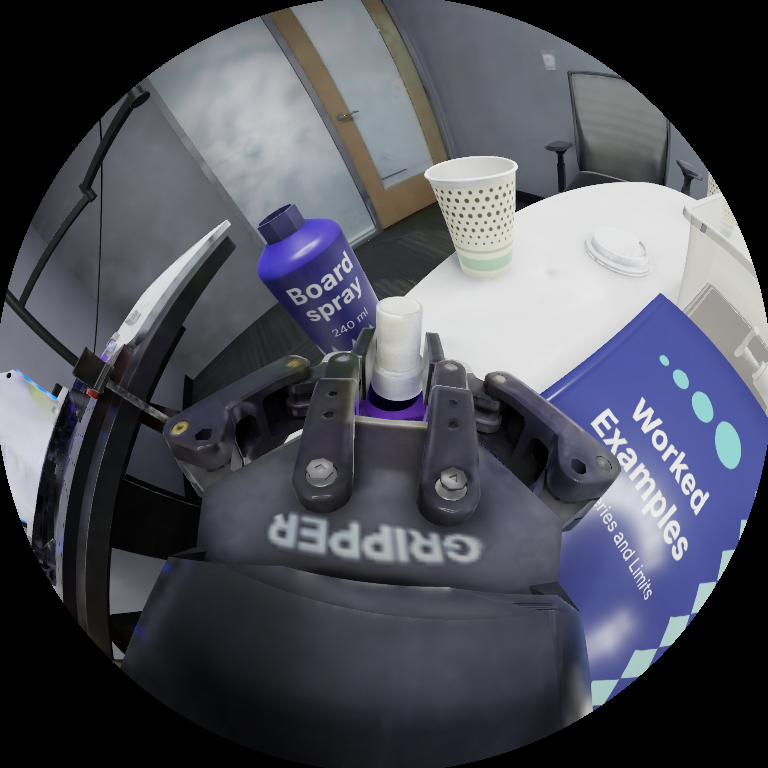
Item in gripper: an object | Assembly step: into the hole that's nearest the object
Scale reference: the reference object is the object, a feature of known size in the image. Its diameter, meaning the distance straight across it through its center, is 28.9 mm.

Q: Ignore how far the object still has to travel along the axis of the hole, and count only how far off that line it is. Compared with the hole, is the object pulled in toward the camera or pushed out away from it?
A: Pushed out
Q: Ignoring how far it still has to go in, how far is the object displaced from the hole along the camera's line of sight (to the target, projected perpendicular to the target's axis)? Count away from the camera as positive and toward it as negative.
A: +3 mm
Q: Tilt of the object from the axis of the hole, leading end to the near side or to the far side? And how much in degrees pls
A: 5° to the near side
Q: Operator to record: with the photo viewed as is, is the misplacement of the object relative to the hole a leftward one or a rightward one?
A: Rightward
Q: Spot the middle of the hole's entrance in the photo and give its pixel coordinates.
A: (392, 389)
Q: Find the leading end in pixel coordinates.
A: (397, 382)
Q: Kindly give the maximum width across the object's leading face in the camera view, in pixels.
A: 52
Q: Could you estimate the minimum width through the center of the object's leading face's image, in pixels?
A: 34
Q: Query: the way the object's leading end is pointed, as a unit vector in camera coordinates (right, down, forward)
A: [0.00, 0.74, 0.67]
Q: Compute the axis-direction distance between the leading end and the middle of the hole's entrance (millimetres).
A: 3
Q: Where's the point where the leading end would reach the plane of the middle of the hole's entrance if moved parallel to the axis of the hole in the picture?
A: (397, 386)
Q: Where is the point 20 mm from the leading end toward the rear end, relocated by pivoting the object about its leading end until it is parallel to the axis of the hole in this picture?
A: (398, 355)
